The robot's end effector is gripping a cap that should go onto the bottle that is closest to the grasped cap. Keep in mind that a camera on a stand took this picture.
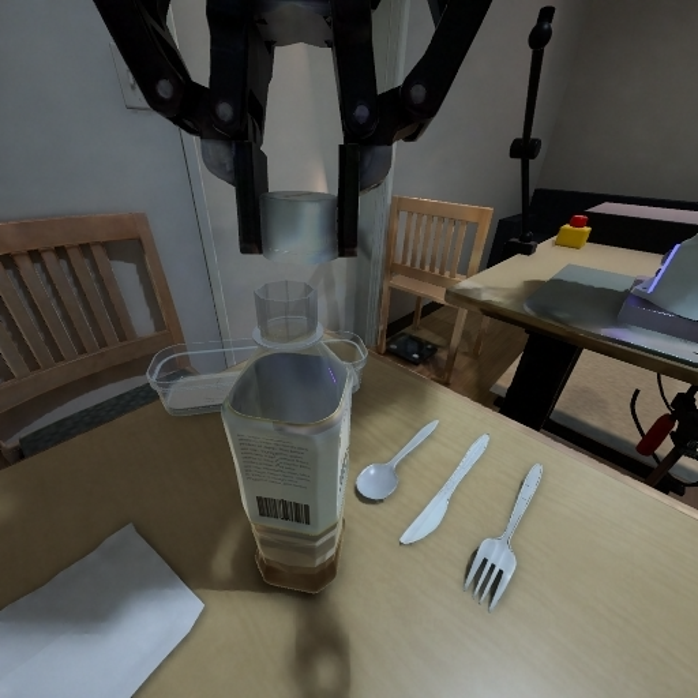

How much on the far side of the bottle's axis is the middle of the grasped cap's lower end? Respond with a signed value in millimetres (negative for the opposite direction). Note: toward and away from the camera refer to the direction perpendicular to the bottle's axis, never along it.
2

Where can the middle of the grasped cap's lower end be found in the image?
(302,252)

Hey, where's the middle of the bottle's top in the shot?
(285,289)

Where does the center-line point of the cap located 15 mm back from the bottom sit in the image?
(301,213)

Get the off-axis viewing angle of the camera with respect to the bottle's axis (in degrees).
69

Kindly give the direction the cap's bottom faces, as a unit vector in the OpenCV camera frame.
[-0.04, 0.85, 0.53]

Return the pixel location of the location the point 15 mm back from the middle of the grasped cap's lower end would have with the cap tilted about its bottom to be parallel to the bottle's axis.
(301,213)

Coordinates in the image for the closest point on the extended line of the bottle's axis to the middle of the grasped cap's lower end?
(283,254)

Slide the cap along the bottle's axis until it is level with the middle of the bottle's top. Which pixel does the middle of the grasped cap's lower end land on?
(303,287)
